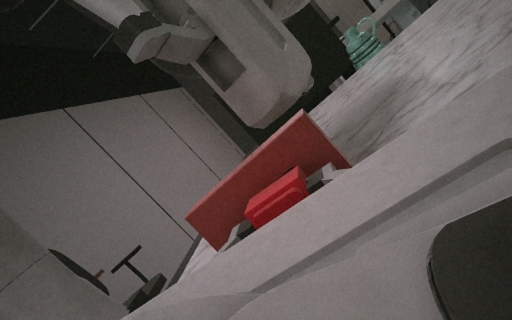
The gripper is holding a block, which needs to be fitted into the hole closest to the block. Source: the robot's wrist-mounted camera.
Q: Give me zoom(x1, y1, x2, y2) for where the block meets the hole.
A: zoom(210, 120, 400, 310)
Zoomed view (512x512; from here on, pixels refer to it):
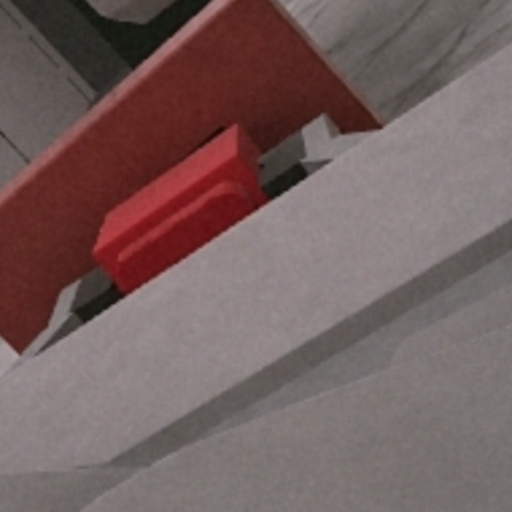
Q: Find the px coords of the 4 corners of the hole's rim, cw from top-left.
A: (98, 229), (222, 124), (335, 247), (208, 344)
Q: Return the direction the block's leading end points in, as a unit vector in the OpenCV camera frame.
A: [0.12, -0.26, 0.96]
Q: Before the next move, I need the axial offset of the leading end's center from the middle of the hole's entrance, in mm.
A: 0.7 mm
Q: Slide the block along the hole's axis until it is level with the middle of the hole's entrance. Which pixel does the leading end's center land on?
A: (220, 230)
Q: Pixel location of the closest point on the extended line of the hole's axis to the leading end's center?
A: (215, 239)
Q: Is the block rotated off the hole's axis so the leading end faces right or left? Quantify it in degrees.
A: right, 0.8°
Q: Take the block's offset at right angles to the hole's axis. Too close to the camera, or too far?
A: Too close.
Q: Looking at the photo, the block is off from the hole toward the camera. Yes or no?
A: Yes
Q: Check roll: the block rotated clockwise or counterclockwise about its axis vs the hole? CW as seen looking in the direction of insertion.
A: clockwise
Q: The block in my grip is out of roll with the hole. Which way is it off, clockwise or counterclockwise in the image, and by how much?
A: Clockwise, by 4.9°.
